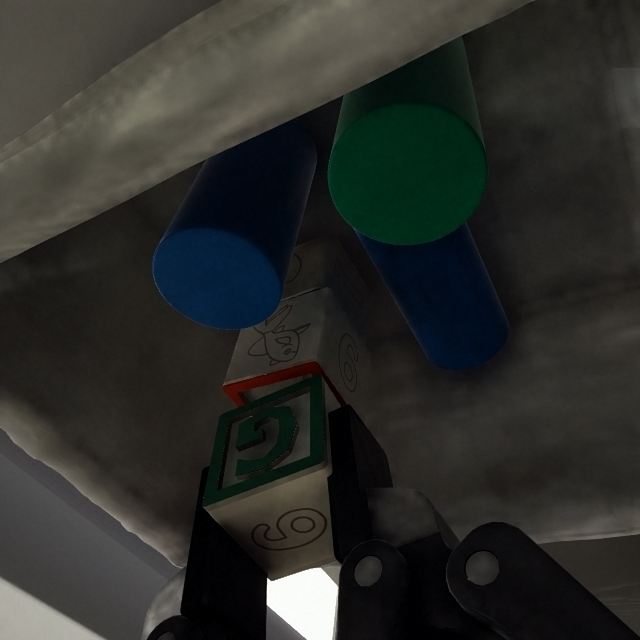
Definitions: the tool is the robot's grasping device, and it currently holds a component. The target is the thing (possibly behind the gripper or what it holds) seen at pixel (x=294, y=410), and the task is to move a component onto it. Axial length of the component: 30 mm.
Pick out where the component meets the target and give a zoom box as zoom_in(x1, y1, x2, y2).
zoom_in(90, 310, 420, 640)
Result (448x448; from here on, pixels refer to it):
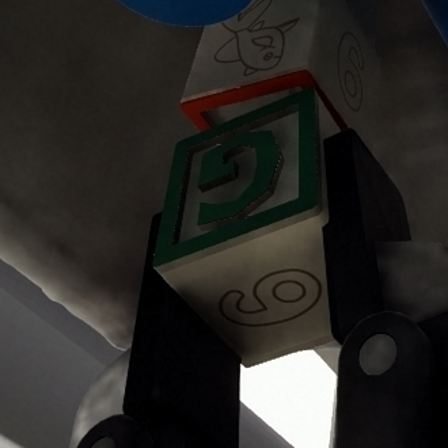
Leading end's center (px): [280, 166]
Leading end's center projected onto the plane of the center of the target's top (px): [285, 140]
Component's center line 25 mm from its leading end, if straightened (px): [258, 286]
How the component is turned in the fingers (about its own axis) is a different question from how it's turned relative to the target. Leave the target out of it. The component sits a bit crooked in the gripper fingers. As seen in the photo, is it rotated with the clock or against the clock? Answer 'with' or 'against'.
with
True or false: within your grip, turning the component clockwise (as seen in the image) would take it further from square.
True
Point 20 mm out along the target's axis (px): [260, 223]
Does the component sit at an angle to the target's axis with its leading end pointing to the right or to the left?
Left
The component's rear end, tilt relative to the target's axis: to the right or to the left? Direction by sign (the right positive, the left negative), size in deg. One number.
6
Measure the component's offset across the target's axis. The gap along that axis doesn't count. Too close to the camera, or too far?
Too far.
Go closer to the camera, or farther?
Closer.
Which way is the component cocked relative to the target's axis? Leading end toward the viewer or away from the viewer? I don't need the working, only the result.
Away
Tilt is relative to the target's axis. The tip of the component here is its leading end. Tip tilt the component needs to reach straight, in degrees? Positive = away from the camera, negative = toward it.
-12°
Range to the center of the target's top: 15.7 cm
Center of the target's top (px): [277, 136]
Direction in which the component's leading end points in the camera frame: [-0.02, -0.52, 0.85]
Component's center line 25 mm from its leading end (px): [279, 270]
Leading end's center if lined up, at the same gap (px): [271, 163]
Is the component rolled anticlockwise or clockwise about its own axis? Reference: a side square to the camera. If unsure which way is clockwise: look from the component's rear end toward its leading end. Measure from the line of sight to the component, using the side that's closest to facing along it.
Anticlockwise
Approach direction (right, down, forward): [0.12, -0.68, 0.73]
